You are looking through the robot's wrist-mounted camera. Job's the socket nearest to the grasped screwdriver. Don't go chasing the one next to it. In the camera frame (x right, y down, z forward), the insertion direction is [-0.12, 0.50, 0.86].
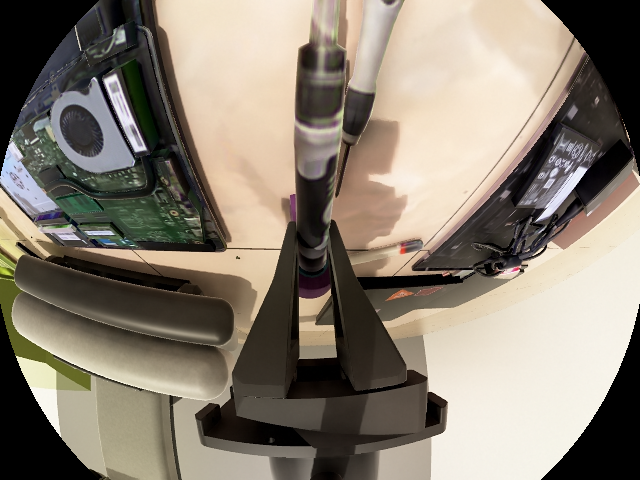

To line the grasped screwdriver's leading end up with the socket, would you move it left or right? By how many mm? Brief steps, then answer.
Leading end at (312, 259), socket at (311, 261)
Gap along the axis ≈ 3.1 mm
Pushed straight in, it lands at (311, 261)
Its miss has a component of 0.3 px right
Scale that way ≈ 1.54 px/mm
Offset = 0.3 / 1.54 = 0.2 mm
Answer: 0.2 mm left
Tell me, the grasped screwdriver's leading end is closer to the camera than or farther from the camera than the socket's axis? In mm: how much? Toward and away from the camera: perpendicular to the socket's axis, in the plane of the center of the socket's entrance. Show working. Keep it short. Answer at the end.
Leading end at (312, 259), socket at (311, 261)
Gap along the axis ≈ 3.1 mm
Pushed straight in, it lands at (311, 261)
Its miss has a component of 0.1 px farther from the camera
Scale that way ≈ 1.39 px/mm
Offset = 0.1 / 1.39 = 0.1 mm
Answer: 0.1 mm farther
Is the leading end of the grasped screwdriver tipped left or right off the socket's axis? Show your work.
Leading end at (312, 259)
50 mm back along its center line: (313, 210)
If it were straight, that would be at (321, 211)
The difference has a component of 7.9 px left
At about 2.24 px/mm, that's 7.9 / 2.24 = 3.5 mm
Its tail end leans asin(3.5 / 50) = 4° that way, so its leading end points right
Answer: right
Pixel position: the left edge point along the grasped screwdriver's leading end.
(297, 256)
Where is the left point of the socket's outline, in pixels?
(296, 258)
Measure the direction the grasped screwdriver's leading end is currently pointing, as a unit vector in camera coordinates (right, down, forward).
[-0.05, 0.51, 0.86]
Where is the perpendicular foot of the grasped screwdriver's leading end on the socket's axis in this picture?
(311, 259)
